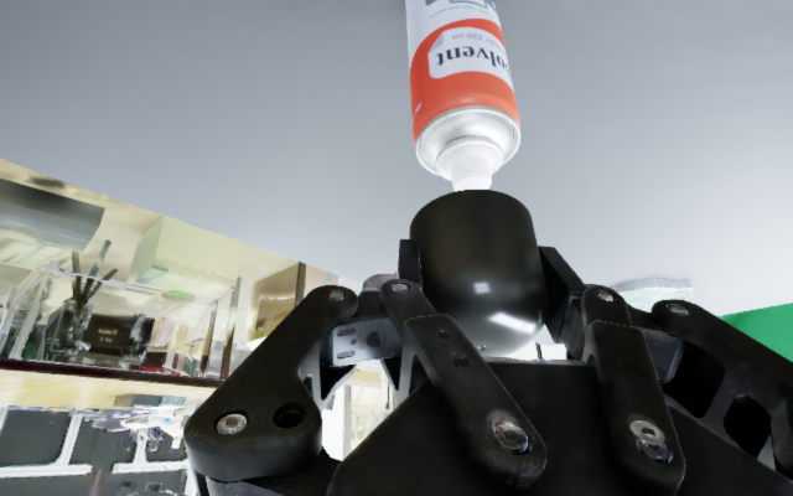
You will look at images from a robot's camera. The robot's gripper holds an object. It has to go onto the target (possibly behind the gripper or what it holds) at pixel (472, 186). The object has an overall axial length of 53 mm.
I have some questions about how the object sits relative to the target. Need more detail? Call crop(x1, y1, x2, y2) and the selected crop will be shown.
crop(320, 120, 570, 370)
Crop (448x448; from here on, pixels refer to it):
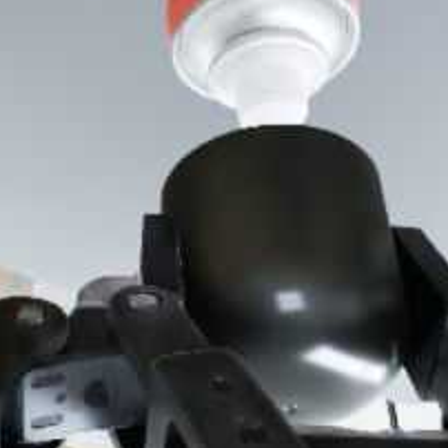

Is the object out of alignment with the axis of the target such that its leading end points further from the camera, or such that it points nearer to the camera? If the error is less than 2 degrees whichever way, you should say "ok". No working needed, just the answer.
further

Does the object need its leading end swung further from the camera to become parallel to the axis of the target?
no

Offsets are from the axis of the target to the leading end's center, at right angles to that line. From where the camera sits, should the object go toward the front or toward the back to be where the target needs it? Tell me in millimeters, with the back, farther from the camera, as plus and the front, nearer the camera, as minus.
+3.1 mm

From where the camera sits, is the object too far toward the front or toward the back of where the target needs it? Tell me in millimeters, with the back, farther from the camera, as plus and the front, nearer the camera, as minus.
-3.1 mm

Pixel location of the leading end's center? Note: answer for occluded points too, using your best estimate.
[268, 201]

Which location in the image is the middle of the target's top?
[273, 119]

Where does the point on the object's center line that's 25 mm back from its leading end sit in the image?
[277, 289]

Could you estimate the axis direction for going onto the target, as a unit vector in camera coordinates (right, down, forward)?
[-0.03, -0.90, 0.44]

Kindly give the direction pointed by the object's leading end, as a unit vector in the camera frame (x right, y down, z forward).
[0.03, -0.79, 0.61]

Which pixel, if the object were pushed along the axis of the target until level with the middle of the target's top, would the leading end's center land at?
[258, 114]

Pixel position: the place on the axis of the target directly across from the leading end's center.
[284, 205]
